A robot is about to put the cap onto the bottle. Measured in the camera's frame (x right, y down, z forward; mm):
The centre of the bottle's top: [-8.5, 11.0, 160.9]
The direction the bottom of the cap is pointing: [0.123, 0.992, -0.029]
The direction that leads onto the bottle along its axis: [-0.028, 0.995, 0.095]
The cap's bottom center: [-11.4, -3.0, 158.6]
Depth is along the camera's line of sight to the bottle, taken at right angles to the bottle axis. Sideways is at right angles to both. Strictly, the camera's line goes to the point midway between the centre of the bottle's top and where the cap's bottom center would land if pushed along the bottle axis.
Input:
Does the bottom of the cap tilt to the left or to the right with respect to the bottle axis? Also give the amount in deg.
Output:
8° right
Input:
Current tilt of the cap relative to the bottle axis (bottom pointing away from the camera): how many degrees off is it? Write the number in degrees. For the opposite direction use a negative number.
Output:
-8
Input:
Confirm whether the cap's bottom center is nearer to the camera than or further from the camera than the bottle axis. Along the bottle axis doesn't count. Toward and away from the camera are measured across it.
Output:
nearer
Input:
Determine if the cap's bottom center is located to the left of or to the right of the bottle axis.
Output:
left
